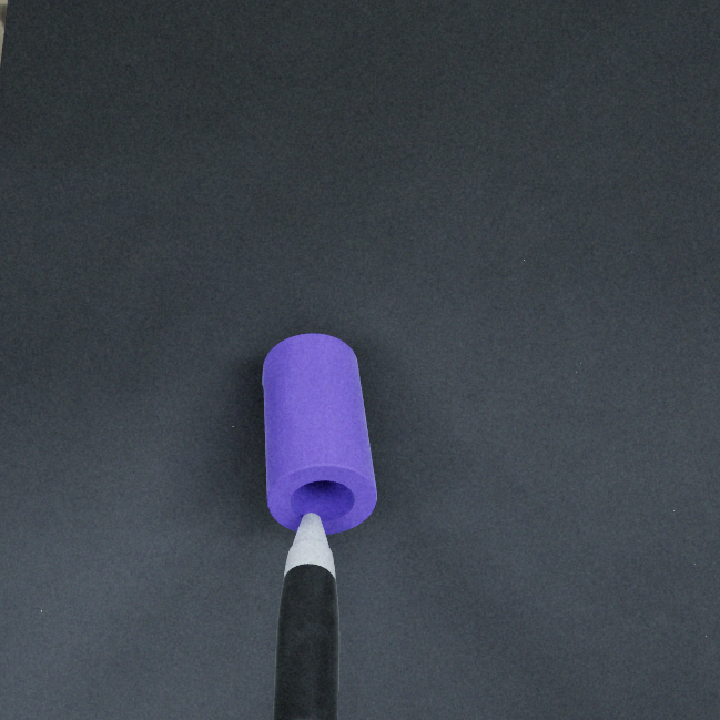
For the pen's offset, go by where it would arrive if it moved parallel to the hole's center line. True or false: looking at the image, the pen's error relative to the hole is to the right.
False
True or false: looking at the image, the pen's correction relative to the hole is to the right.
True
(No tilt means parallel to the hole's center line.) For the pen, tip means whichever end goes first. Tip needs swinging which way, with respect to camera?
Toward the camera.
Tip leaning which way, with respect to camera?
Away from the camera.
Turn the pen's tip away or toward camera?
toward
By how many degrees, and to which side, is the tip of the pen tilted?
4.1° to the right
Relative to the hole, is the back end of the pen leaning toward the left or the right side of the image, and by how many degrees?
Toward the left side, 4.1 degrees
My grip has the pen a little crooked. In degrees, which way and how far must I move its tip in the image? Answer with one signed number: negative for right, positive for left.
4.1°
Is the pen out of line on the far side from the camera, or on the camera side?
On the far side from the camera, 4.0 mm.
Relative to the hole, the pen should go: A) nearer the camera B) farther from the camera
A
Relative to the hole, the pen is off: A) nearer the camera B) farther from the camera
B
